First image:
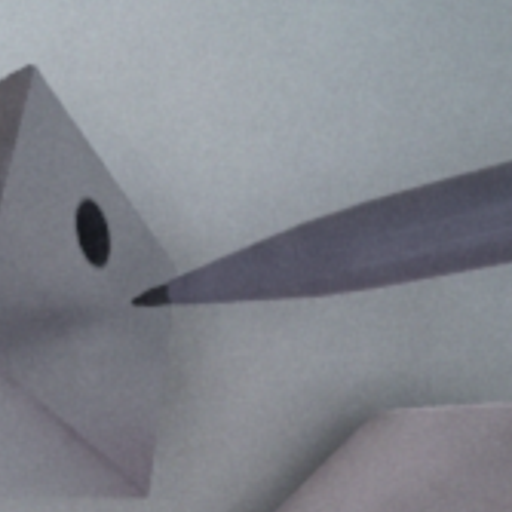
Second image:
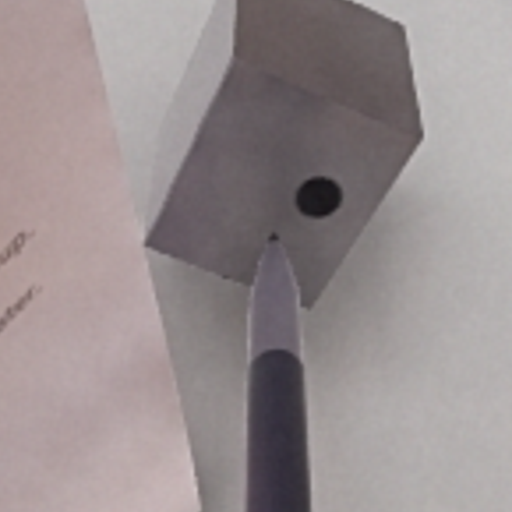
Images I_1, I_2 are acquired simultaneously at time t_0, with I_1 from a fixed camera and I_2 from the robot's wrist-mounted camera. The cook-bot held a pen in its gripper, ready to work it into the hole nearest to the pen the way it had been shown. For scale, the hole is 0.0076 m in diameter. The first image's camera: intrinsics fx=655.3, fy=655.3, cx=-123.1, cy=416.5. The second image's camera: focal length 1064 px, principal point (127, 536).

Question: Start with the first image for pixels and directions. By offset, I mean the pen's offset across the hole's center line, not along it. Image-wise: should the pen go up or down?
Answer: Up

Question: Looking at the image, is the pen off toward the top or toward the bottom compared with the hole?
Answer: It's off toward the bottom of the image.

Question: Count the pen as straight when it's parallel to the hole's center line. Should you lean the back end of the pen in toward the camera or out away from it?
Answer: away

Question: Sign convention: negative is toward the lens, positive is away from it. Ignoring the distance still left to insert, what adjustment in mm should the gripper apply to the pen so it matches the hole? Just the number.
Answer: -4.0
